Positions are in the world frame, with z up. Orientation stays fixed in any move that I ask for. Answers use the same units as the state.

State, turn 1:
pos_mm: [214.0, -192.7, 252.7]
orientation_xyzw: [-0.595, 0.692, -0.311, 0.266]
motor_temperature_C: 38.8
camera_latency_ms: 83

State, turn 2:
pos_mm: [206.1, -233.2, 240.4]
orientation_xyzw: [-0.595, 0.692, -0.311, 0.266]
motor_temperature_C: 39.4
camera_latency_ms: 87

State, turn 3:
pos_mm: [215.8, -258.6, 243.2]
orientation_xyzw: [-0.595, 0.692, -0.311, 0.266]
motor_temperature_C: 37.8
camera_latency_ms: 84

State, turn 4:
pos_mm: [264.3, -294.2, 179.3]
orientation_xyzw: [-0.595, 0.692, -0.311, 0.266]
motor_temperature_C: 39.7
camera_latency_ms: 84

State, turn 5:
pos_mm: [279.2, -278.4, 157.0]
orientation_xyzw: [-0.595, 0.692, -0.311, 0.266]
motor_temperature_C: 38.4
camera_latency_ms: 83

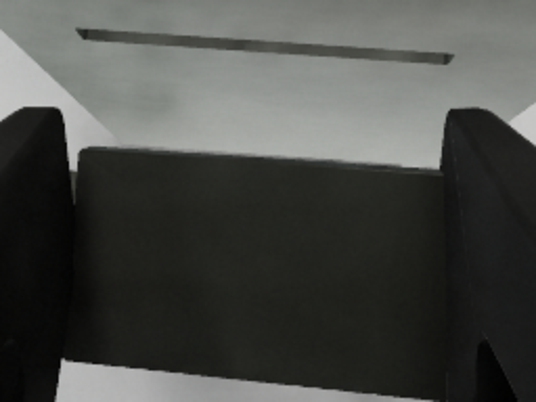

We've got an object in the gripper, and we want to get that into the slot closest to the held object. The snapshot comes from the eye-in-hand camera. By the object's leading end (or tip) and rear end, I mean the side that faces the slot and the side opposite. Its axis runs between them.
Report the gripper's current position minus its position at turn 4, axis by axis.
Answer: [14.9, 15.8, -22.3]
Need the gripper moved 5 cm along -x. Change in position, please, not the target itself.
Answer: [-50.0, 0.0, 0.0]
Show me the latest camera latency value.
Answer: 83 ms
